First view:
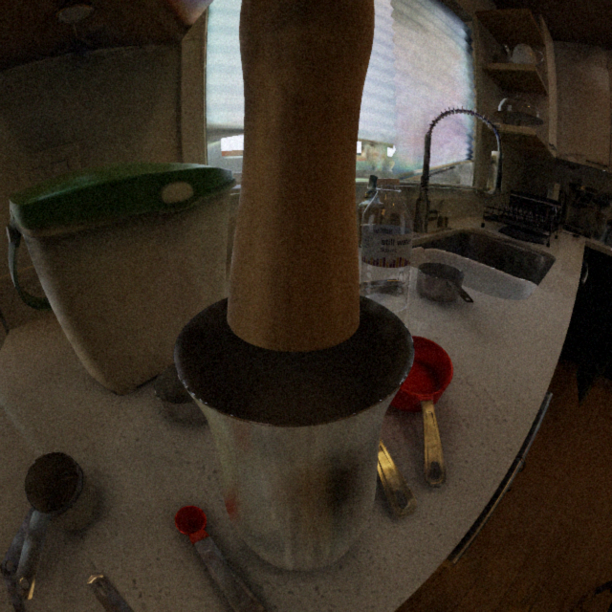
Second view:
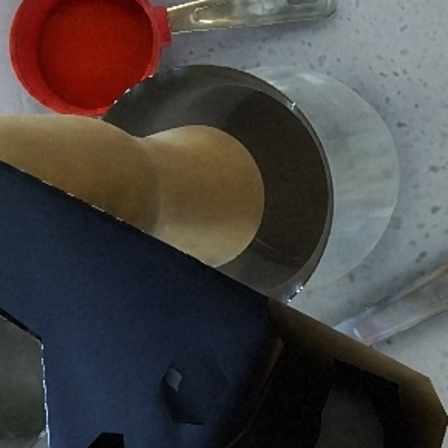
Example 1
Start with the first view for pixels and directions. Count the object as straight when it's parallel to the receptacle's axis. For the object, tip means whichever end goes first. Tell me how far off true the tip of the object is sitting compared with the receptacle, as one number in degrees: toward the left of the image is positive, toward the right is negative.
3°

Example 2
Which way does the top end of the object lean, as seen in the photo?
Right

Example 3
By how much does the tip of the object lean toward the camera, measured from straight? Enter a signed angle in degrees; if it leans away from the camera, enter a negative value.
3°
